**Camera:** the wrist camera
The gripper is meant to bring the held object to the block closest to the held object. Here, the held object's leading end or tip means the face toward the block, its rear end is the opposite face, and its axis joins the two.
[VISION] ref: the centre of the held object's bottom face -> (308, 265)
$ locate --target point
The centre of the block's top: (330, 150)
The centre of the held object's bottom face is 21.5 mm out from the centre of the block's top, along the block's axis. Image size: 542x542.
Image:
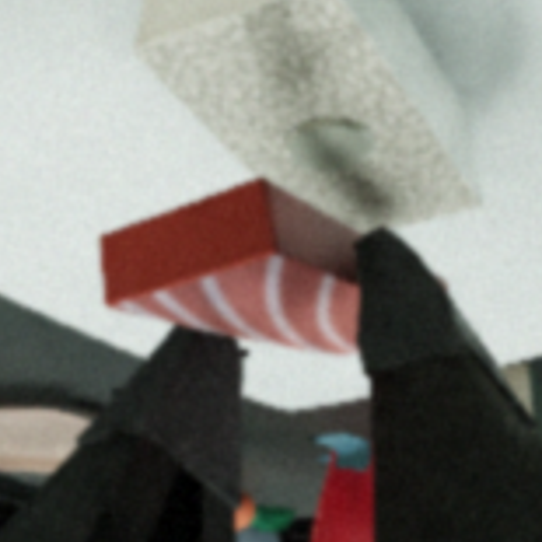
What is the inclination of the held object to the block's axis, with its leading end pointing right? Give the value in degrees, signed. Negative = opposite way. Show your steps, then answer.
Leading end at (308, 265)
10 mm back along its center line: (321, 324)
If it were straight, that would be at (307, 323)
The difference has a component of 13.2 px right
At about 6.55 px/mm, that's 13.2 / 6.55 = 2.0 mm
Its rear end leans asin(2.0 / 10) = 12° that way, so its leading end points left
Final answer: -12

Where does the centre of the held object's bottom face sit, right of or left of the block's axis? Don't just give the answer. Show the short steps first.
Leading end at (308, 265), block at (330, 150)
Gap along the axis ≈ 21.5 mm
Pushed straight on, it lands at (308, 153)
Its miss has a component of 21.2 px left
Scale that way ≈ 5.78 px/mm
Offset = 21.2 / 5.78 = 3.7 mm
Final answer: left

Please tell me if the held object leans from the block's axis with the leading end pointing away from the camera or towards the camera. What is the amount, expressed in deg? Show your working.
Leading end at (308, 265)
10 mm back along its center line: (321, 324)
If it were straight, that would be at (307, 323)
The difference has a component of 3.5 px away from the camera
At about 2.29 px/mm, that's 3.5 / 2.29 = 1.5 mm
Its rear end leans asin(1.5 / 10) = 9° that way, so its leading end points towards the camera
Final answer: 9° towards

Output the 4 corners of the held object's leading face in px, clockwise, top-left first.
(92, 235), (262, 174), (445, 277), (333, 314)
